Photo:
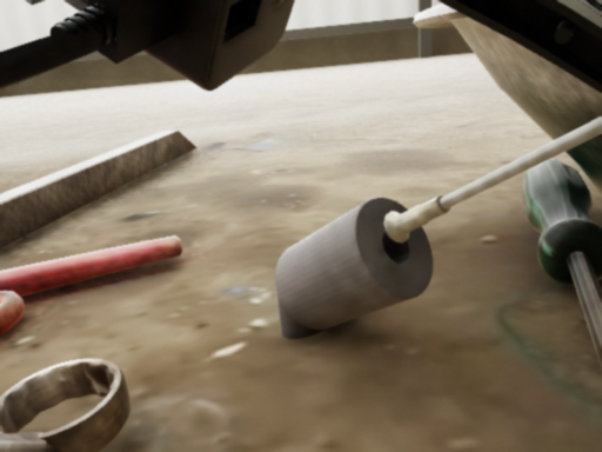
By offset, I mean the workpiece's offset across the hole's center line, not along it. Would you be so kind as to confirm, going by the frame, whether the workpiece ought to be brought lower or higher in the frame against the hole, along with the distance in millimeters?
Lower, 4.6 mm

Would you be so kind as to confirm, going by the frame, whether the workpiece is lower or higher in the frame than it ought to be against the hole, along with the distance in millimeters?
Higher, 4.6 mm
